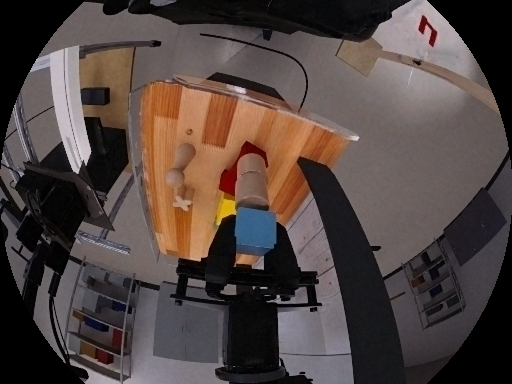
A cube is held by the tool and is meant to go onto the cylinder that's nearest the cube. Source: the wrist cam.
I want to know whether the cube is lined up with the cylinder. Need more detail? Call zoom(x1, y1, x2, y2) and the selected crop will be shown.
zoom(200, 160, 300, 260)
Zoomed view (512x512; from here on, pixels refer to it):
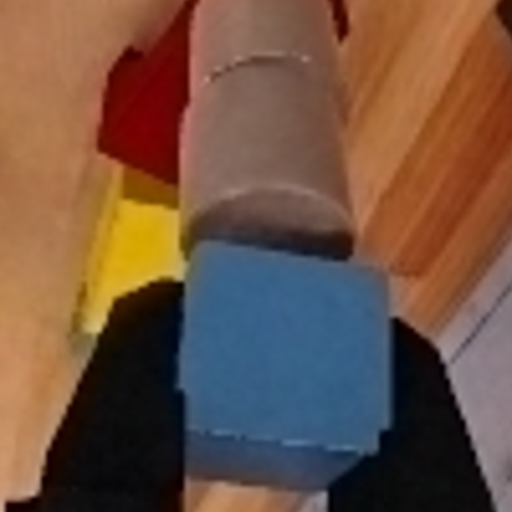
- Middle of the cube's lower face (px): (271, 293)
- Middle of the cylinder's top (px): (268, 250)
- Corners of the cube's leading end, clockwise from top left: (194, 236), (390, 268), (333, 338), (168, 313)
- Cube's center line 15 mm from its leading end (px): (265, 380)
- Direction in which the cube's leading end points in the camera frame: [0.05, -0.83, 0.55]
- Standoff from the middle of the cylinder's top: 4.5 mm
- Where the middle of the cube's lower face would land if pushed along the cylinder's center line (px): (270, 271)
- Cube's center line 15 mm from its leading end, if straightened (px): (276, 371)
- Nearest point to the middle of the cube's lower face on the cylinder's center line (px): (270, 272)
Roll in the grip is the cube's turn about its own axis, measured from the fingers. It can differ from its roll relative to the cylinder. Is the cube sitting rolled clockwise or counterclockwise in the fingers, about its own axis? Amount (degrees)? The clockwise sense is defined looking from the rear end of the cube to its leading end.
1 degree clockwise
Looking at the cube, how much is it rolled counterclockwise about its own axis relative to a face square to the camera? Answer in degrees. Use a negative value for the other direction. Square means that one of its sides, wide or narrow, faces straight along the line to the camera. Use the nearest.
-12
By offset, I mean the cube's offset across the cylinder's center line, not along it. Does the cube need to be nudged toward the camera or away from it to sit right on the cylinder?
Toward it
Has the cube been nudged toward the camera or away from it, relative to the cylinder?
Away from it
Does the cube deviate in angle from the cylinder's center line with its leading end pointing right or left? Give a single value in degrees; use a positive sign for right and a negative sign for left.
7
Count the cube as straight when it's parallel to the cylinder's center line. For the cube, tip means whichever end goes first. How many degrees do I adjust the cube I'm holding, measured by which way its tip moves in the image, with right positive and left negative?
-7°
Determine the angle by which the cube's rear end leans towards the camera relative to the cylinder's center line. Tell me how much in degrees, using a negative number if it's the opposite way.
-12
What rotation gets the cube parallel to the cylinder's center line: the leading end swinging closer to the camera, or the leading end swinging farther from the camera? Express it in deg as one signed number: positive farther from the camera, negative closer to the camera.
12
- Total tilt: 14 degrees
